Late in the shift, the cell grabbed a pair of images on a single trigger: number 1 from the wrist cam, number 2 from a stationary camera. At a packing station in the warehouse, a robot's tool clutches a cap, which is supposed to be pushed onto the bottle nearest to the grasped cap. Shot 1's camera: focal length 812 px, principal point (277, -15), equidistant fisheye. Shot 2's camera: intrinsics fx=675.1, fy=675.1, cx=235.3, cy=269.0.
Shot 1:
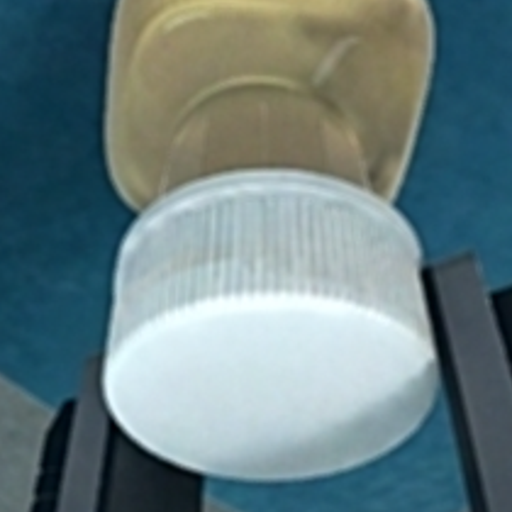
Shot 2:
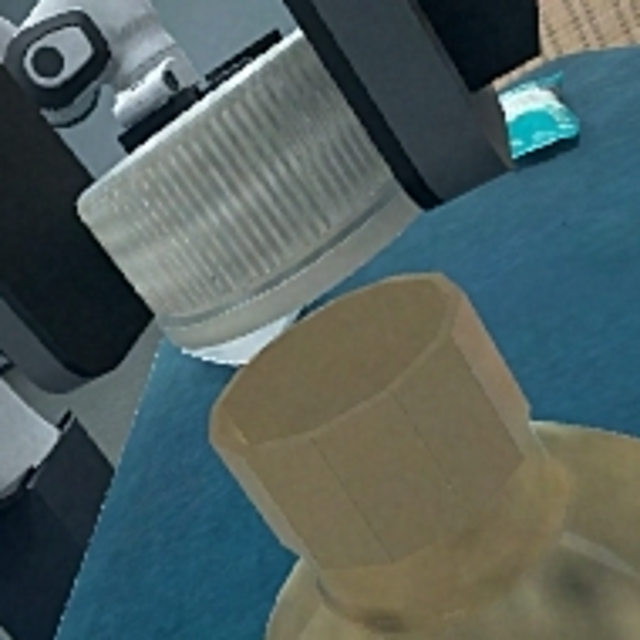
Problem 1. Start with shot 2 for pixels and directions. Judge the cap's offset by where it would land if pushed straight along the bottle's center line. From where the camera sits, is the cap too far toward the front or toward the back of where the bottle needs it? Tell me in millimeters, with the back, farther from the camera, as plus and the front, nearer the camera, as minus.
+3.8 mm
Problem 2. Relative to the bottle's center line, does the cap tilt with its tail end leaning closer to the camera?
yes
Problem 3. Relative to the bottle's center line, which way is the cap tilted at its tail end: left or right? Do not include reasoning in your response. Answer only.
left
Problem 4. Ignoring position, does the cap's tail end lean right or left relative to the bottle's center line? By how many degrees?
left, 3°
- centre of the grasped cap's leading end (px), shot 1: (270, 284)
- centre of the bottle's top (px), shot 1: (266, 258)
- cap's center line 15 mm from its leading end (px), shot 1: (271, 382)
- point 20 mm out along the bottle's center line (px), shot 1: (267, 365)
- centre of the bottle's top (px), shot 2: (327, 354)
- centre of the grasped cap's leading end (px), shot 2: (303, 238)
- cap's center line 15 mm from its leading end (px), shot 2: (225, 129)
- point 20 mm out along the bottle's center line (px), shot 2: (231, 205)
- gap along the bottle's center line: 11.9 mm
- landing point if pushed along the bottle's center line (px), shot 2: (356, 322)
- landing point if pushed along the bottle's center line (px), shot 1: (268, 225)
